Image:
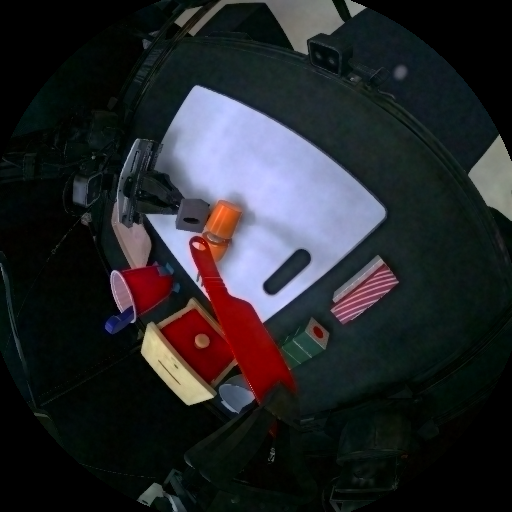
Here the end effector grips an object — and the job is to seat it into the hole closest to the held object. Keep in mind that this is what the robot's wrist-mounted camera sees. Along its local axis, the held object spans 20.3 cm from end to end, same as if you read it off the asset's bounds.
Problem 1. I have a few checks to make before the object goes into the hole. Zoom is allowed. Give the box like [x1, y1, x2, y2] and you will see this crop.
[150, 190, 250, 290]
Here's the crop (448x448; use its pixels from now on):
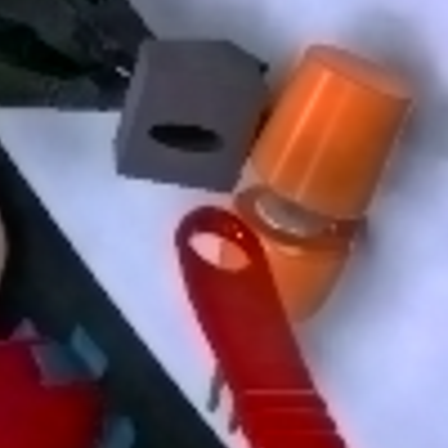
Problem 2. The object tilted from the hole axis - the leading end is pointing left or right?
left
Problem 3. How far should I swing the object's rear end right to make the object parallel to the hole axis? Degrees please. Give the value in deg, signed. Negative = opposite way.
-5
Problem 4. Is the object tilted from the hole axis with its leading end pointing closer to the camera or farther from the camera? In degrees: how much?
7 degrees closer
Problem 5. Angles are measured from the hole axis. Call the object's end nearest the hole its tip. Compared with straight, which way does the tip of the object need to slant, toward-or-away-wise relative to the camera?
Away from the camera
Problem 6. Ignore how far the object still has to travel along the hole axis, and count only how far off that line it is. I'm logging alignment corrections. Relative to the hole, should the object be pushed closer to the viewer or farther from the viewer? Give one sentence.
It should be pushed farther from the viewer.
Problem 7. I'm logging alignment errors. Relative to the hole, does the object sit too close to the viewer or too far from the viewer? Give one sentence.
It sits too close to the viewer.
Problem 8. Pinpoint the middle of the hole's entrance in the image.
[187, 137]
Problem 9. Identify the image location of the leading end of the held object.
[204, 213]
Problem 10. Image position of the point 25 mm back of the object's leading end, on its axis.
[232, 279]
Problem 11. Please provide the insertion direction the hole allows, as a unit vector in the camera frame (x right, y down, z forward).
[-0.39, -0.61, 0.69]
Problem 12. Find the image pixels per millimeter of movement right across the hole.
3.3
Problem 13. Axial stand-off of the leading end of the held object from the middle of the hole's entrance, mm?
Hard to tell from this far: roughly 29 to 55 mm. A closer look would settle it.
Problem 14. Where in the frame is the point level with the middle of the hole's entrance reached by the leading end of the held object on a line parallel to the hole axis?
[182, 128]
